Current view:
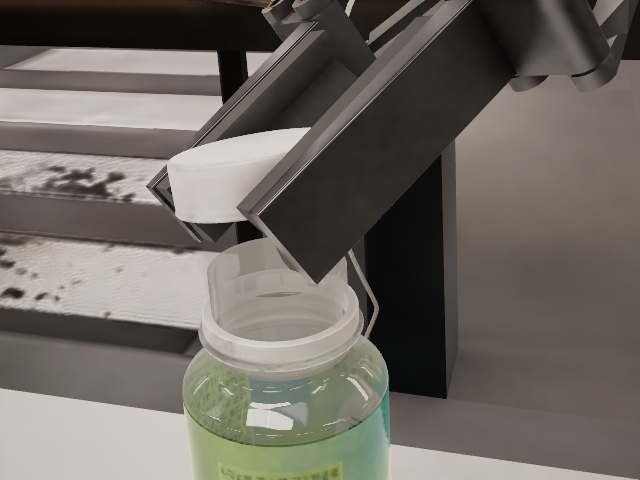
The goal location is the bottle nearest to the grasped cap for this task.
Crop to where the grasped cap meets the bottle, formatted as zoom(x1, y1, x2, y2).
zoom(120, 70, 410, 360)
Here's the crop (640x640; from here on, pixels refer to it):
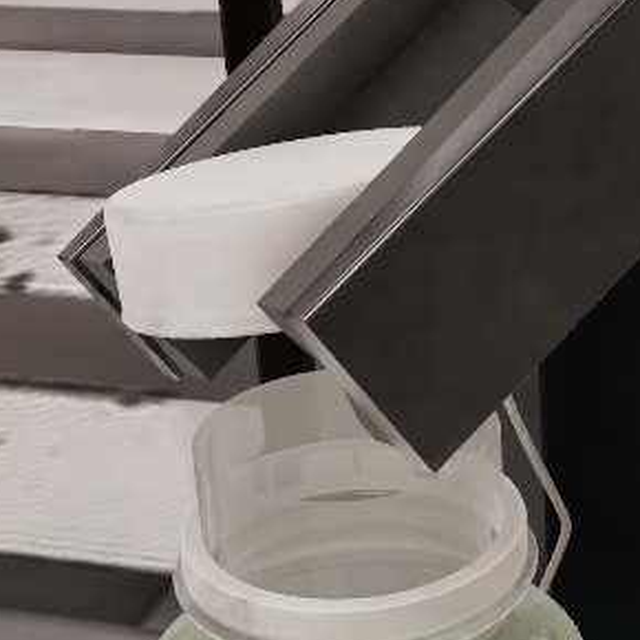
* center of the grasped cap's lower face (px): x=311, y=282
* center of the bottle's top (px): x=346, y=432
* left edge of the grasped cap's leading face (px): x=123, y=316
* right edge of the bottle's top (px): x=501, y=420
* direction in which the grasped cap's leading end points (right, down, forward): [0.16, 0.95, 0.27]
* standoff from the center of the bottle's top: 19 mm
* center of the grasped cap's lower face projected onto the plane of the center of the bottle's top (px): x=324, y=440
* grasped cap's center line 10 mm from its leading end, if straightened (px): x=304, y=193
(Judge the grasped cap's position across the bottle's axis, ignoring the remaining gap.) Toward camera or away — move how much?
2 mm away from the camera.
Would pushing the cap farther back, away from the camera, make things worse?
No
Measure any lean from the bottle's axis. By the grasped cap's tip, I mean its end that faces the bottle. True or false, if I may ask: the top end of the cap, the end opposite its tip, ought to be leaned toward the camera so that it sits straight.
True
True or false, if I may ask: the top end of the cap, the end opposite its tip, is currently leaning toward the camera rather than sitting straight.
False
